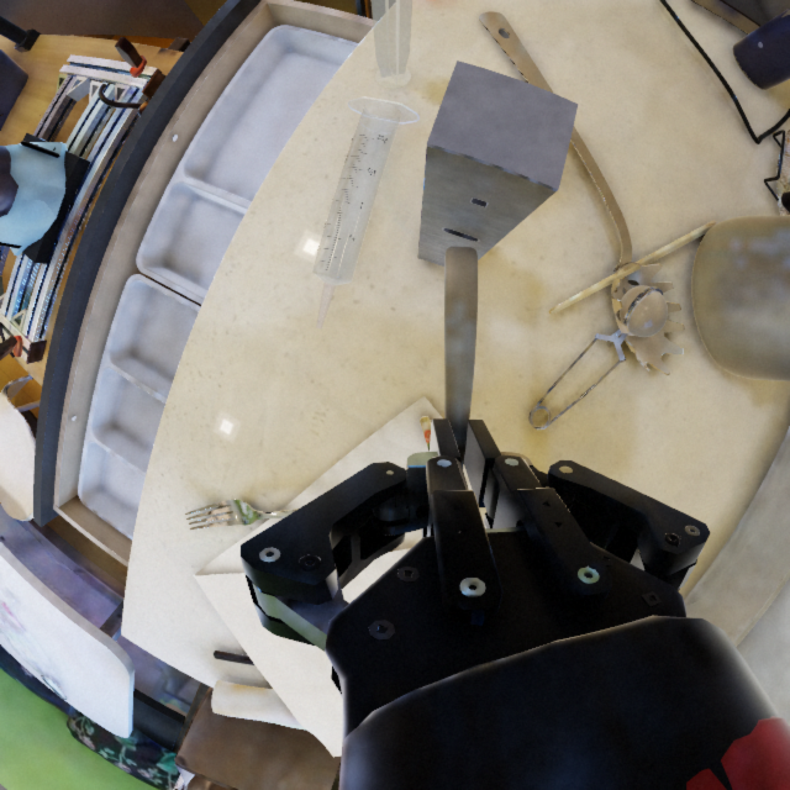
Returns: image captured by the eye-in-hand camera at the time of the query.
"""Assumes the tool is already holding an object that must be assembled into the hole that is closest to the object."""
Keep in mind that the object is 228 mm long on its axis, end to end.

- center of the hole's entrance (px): [460, 234]
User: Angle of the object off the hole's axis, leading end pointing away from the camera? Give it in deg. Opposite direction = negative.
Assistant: +5
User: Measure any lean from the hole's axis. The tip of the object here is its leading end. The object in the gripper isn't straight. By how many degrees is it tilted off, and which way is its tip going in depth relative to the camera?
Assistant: 5°, tip away from the camera
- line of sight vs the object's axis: 73 deg
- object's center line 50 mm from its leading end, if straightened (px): [427, 352]
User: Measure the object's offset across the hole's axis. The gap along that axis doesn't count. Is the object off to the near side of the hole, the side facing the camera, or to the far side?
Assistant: near
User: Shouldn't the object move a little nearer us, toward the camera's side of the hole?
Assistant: No
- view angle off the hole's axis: 76 deg
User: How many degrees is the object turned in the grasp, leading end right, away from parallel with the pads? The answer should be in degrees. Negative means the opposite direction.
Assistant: 0
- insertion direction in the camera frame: [0.30, -0.93, -0.20]
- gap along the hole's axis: 0.7 cm
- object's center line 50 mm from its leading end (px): [459, 358]
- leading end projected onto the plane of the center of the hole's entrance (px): [466, 231]
